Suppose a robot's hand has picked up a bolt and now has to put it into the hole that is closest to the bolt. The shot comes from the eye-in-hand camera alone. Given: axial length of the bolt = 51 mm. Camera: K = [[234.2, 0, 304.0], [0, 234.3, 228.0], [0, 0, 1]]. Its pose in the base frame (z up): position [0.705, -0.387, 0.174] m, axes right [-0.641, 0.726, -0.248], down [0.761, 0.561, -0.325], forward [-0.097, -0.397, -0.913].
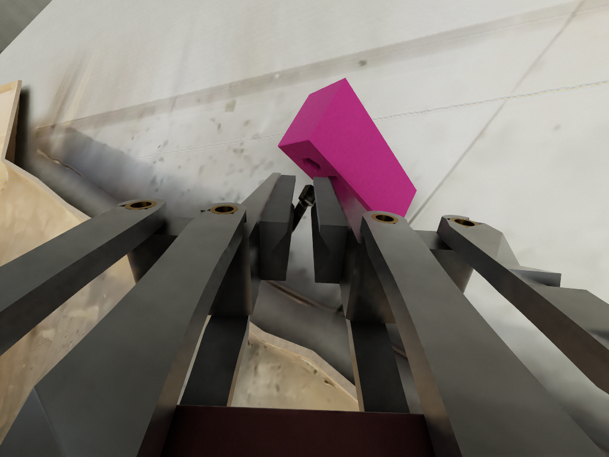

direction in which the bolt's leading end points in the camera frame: [0.46, -0.86, 0.23]

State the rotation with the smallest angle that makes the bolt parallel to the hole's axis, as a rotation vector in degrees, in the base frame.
[-1, 3, -2]

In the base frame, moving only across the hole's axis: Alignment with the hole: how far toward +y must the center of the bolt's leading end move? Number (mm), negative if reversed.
-6.9
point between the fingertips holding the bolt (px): (303, 195)
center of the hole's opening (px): (311, 165)
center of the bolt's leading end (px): (312, 189)
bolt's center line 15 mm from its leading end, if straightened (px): (299, 212)
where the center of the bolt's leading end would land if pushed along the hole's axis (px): (323, 170)

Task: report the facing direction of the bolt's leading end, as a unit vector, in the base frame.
[-0.97, -0.24, -0.05]
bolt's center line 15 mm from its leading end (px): (299, 212)

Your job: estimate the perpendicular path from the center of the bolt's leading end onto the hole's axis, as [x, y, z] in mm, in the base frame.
[1.5, -6.9, 1.4]
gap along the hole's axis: 12.2 mm
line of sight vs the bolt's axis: 67.1 degrees
